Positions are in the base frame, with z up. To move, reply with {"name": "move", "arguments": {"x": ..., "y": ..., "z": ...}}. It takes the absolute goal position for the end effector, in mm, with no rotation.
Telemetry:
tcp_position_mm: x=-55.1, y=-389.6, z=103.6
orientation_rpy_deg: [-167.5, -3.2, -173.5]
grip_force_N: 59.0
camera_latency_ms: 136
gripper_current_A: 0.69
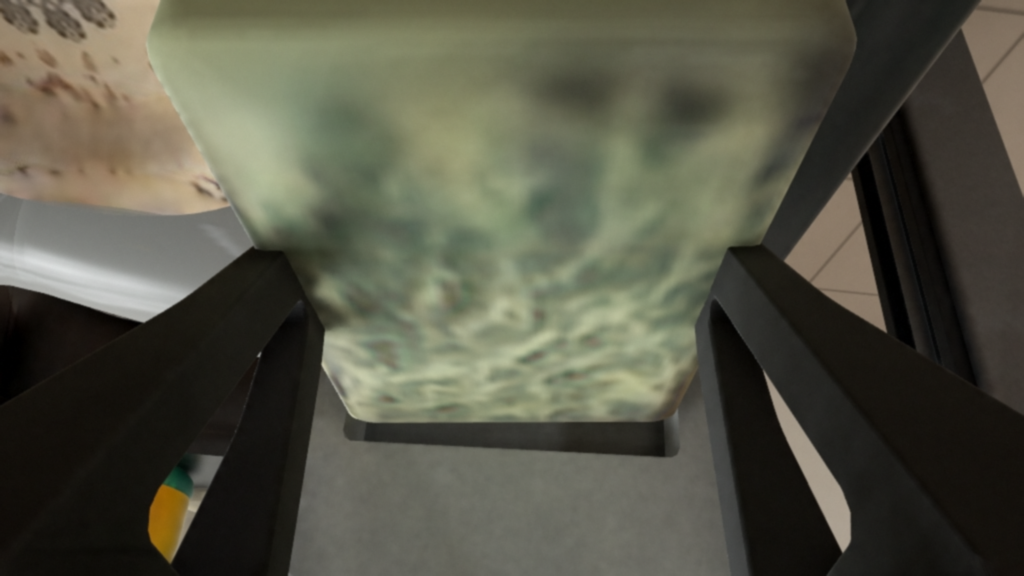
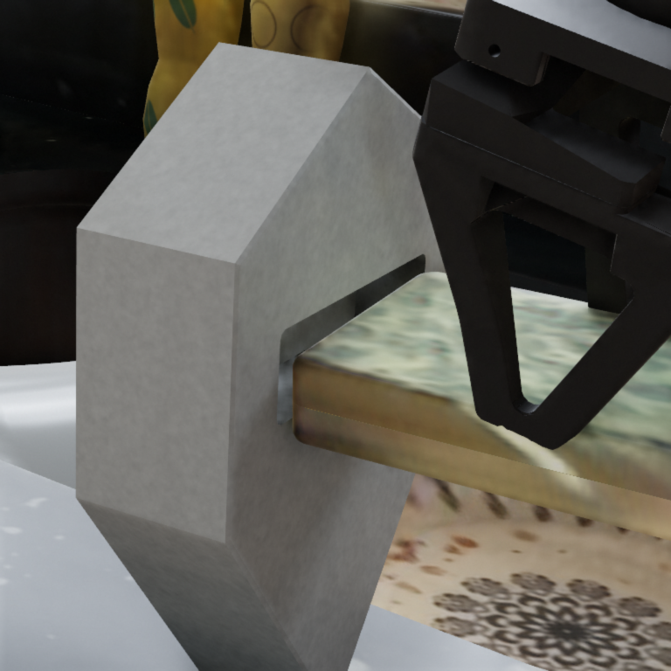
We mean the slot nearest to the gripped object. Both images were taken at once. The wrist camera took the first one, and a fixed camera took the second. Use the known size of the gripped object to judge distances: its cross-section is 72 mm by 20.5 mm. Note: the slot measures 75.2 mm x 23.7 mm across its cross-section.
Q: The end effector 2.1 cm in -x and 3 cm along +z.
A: {"name": "move", "arguments": {"x": -76.1, "y": -389.6, "z": 133.6}}
